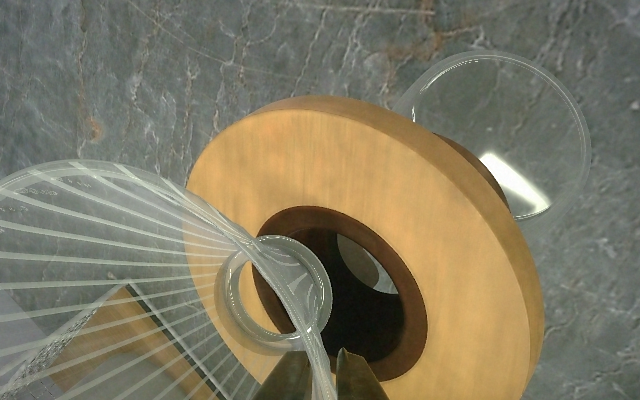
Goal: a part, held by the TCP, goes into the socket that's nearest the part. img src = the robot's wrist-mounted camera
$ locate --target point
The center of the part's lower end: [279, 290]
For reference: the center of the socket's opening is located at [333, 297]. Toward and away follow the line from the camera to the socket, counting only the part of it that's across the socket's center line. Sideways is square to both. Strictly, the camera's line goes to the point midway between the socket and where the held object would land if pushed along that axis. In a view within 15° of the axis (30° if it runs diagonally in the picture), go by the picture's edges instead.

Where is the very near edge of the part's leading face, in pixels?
[317, 254]
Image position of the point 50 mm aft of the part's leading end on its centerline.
[185, 355]
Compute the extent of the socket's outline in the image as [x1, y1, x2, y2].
[270, 229, 402, 362]
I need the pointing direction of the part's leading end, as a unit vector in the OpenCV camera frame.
[0.37, -0.18, 0.91]
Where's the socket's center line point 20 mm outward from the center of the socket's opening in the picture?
[296, 335]
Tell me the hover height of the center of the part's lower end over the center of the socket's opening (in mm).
14.1 mm
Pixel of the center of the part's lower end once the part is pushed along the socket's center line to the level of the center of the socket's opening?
[306, 266]
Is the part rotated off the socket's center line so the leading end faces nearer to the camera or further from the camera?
Further
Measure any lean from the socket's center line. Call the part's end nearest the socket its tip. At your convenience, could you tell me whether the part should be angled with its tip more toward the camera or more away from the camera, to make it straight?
Toward
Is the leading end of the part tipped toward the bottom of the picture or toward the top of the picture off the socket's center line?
Down
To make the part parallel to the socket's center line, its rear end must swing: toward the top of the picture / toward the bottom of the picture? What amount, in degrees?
Down, 3°
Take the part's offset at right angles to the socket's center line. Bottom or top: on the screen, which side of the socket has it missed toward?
top
